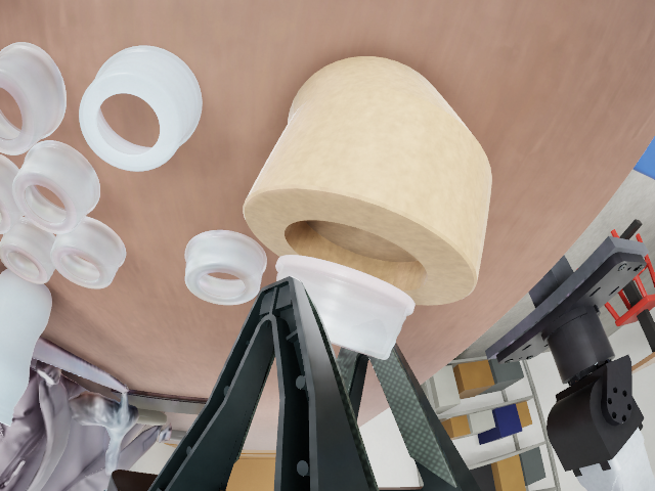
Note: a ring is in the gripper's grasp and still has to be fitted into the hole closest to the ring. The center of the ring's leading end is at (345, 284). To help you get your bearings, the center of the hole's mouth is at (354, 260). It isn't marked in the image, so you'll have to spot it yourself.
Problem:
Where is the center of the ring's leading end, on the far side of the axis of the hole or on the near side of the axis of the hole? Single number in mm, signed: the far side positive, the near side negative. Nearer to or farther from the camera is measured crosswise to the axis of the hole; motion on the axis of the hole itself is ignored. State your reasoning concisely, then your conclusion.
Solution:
Leading end at (345, 284), hole at (354, 260)
Gap along the axis ≈ 6.6 mm
Pushed straight in, it lands at (352, 265)
Its miss has a component of 4.9 px to the far side
Scale that way ≈ 1.07 px/mm
Offset = 4.9 / 1.07 = 4.6 mm
Answer: +4.6

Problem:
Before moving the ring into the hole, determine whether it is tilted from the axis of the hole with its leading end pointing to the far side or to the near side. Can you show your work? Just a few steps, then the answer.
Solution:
Leading end at (345, 284)
10 mm back along its center line: (335, 314)
If it were straight, that would be at (334, 314)
The difference has a component of 0.4 px to the far side
At about 0.56 px/mm, that's 0.4 / 0.56 = 0.7 mm
Its back end leans asin(0.7 / 10) = 4° that way, so its leading end points to the near side
Answer: Near side
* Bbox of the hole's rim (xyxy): [284, 220, 427, 290]
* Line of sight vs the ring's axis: 79 degrees
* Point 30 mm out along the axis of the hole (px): (319, 355)
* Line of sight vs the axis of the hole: 70 degrees
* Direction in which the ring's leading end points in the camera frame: [0.33, -0.90, 0.28]
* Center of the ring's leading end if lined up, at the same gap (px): (347, 280)
